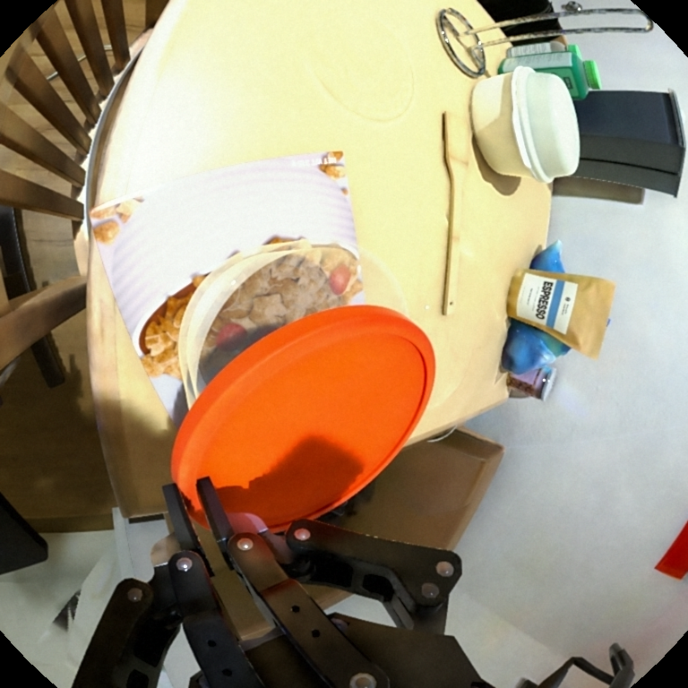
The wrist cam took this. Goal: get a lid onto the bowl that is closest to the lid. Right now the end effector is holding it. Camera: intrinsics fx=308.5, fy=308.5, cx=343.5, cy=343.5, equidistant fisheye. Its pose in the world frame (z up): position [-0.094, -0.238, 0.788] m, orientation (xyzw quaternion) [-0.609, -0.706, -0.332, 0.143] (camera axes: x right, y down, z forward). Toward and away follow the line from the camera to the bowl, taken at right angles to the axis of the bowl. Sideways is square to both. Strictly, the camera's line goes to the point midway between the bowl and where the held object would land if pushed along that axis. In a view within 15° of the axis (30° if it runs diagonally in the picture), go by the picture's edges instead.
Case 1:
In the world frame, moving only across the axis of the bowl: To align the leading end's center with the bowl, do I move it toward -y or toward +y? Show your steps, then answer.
Move toward the bottom of the picture ≈ -29.3 mm, along [0.82, -0.58, 0.00]
Move away from the viewer ≈ -12.3 mm, along [0.58, 0.82, 0.00]
y: -29.3 × -0.58 + -12.3 × 0.82 = 6.9 mm
So: +y
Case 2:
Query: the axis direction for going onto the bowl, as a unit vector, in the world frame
[0.00, 0.00, -1.00]
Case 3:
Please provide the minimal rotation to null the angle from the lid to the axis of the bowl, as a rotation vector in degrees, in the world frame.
[2, -13, 0]
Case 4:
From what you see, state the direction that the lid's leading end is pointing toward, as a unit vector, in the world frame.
[-0.22, -0.04, -0.97]
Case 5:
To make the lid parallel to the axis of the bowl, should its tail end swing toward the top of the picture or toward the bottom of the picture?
Up
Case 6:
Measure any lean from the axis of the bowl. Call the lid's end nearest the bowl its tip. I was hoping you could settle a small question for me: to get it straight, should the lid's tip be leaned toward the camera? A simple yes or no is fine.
No
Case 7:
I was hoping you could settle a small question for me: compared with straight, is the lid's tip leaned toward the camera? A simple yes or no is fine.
Yes
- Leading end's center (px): (320, 441)
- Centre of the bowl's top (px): (322, 375)
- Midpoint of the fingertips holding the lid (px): (189, 496)
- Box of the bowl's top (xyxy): [187, 239, 411, 482]
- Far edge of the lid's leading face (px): (370, 466)
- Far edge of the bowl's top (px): (378, 427)
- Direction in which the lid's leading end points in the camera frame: [-0.58, -0.50, 0.65]
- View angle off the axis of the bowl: 42°
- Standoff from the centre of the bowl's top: 18.8 mm
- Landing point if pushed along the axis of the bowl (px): (302, 424)
